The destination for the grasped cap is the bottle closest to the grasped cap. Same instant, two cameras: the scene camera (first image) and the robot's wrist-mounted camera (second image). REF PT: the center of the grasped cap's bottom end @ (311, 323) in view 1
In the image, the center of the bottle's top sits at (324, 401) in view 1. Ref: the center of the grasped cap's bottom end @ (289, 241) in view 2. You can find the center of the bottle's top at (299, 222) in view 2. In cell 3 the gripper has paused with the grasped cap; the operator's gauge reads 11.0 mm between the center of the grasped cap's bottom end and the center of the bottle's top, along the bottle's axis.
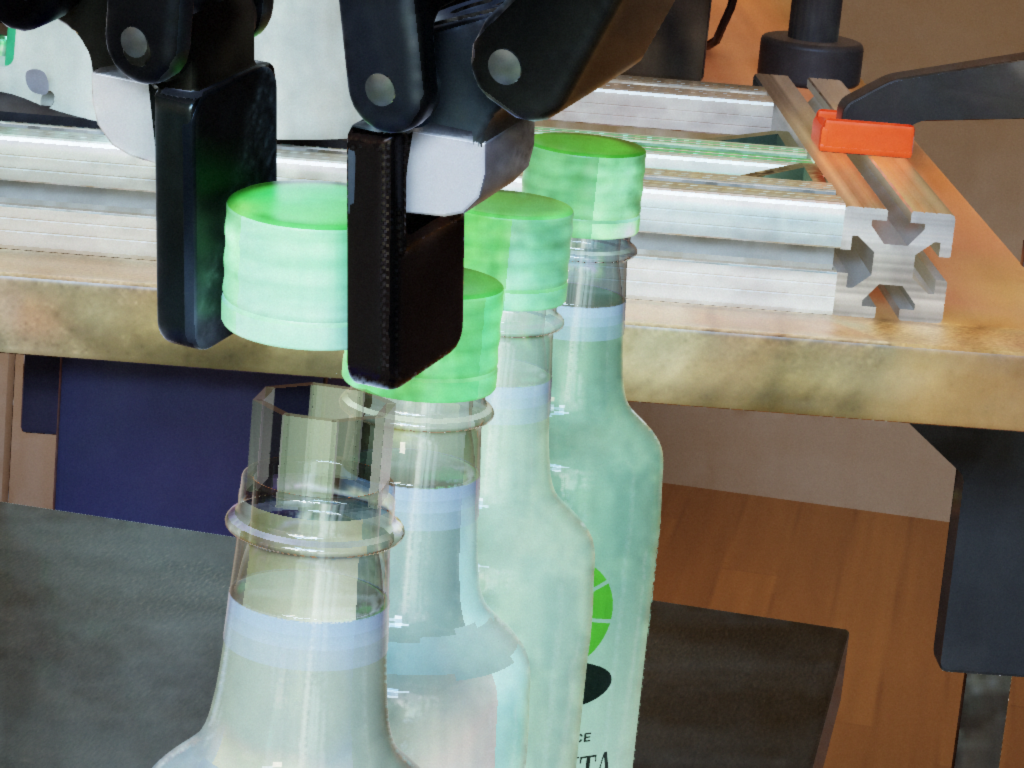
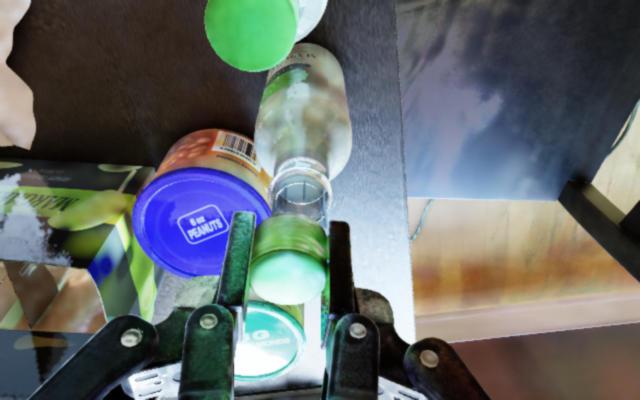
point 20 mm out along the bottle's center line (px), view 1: (335, 265)
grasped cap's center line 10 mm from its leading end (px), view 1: (314, 255)
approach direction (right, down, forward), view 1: [-0.09, 0.96, 0.26]
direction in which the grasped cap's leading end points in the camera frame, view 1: [-0.06, 0.95, 0.32]
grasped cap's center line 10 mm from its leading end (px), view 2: (288, 261)
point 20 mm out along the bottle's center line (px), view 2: (297, 258)
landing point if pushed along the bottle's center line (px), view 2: (291, 222)
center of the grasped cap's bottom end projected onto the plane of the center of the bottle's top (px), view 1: (306, 397)

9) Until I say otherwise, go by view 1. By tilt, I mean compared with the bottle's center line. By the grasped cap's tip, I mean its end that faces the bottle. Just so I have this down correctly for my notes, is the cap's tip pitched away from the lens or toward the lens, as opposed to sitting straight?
Away

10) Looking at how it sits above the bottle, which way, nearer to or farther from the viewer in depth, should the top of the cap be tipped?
Away from the viewer

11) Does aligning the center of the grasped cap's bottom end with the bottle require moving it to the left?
no

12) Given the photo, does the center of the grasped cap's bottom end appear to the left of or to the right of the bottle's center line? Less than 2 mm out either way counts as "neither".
left

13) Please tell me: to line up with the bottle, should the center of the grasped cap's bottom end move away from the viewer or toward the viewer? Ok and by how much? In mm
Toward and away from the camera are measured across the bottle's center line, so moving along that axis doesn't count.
1.3 mm toward

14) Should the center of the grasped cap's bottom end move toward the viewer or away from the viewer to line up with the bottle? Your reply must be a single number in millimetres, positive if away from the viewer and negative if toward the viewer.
-1.3

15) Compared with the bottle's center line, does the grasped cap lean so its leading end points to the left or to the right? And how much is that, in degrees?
2 degrees right
